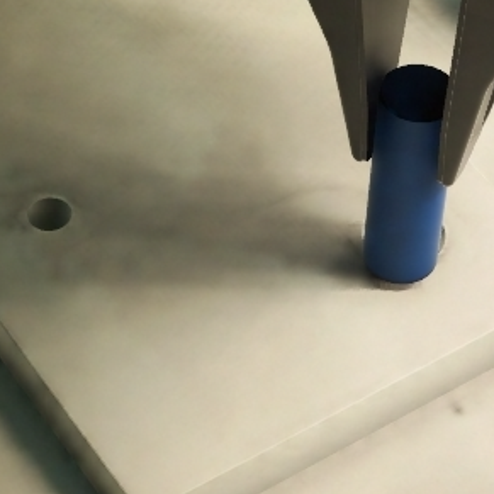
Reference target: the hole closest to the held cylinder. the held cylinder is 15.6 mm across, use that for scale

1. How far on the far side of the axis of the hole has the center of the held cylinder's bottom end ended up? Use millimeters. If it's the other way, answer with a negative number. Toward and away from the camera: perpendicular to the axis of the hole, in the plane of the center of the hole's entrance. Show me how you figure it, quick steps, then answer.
Leading end at [399, 256], hole at [403, 233]
Gap along the axis ≈ 1.6 mm
Pushed straight in, it lands at [399, 261]
Its miss has a component of 28.1 px to the near side
Scale that way ≈ 3.68 px/mm
Offset = 28.1 / 3.68 = 7.6 mm
So: -7.6

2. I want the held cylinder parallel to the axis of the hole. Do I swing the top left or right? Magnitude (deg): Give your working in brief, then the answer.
Leading end at [399, 256]
30 mm back along its center line: [411, 158]
If it were straight, that would be at [407, 159]
The difference has a component of 3.6 px right
At about 5.08 px/mm, that's 3.6 / 5.08 = 0.7 mm
Its top leans asin(0.7 / 30) = 1° that way, so its leading end points left
So: 1° left
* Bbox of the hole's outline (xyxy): [362, 202, 444, 265]
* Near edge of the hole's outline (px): [401, 265]
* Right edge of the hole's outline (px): [445, 236]
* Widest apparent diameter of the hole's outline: 82 px
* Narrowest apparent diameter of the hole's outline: 63 px
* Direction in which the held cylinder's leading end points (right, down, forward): [-0.08, 0.66, 0.75]
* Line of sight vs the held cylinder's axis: 40°
